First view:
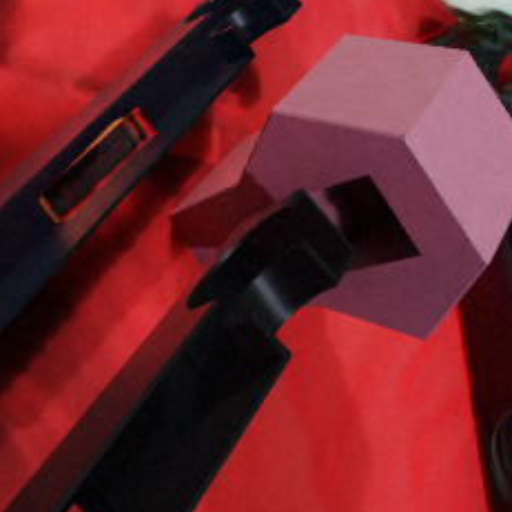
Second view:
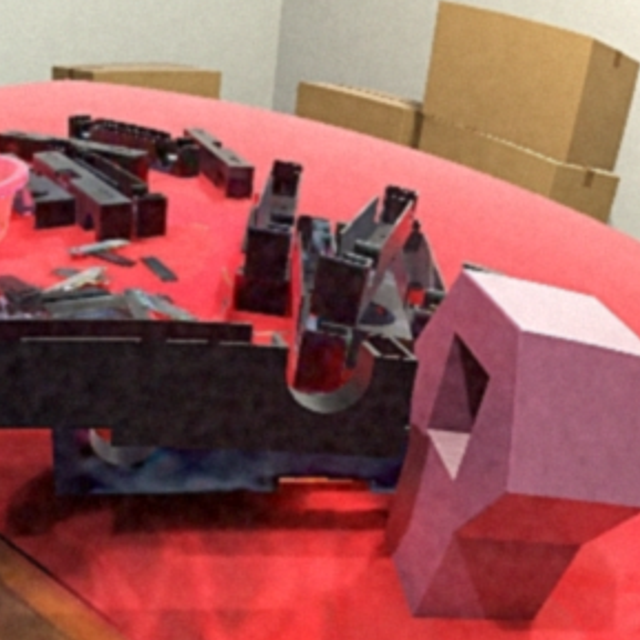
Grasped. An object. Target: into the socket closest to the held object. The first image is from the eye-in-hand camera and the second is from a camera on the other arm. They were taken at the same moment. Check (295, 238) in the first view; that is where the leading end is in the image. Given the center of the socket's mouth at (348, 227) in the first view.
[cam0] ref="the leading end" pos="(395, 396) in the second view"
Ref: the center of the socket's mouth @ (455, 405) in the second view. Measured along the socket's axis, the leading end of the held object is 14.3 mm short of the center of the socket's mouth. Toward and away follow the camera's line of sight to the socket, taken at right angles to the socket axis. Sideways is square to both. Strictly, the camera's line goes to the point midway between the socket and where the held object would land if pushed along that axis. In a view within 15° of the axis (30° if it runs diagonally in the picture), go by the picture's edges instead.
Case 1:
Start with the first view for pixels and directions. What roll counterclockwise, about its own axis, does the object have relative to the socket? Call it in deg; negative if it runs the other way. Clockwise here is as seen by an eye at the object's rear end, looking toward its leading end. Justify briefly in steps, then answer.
Across its leading end, its midline runs from (268, 206) to (323, 269)
Matched to the socket, that would run from (273, 204) to (318, 270)
So it's rolled about 9° counterclockwise
Final answer: 9
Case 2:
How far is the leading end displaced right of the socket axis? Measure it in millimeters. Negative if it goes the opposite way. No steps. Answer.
-9.3
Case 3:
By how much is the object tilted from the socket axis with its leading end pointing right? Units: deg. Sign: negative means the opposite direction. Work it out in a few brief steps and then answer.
Leading end at (295, 238)
50 mm back along its center line: (188, 384)
If it were straight, that would be at (185, 381)
The difference has a component of 4.6 px right
At about 4.73 px/mm, that's 4.6 / 4.73 = 1.0 mm
Its rear end leans asin(1.0 / 50) = 1° that way, so its leading end points left
Final answer: -1
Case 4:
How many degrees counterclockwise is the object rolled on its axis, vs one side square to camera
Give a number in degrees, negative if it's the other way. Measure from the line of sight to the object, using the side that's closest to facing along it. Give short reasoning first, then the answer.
Across its leading end, its midline runs from (268, 206) to (323, 269)
Square to the camera, that would run from (263, 211) to (329, 264)
So it's rolled about 16° clockwise
Final answer: -16
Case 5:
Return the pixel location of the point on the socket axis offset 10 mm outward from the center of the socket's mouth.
(332, 250)
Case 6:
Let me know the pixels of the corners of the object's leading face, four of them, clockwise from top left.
(238, 224), (302, 187), (358, 252), (290, 285)
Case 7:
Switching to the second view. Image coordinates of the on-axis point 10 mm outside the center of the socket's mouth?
(422, 401)
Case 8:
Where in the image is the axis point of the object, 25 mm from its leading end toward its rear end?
(310, 388)
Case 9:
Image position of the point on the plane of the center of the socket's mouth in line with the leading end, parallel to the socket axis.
(441, 401)
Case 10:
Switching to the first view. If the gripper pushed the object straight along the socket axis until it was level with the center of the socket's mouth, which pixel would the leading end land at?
(321, 205)
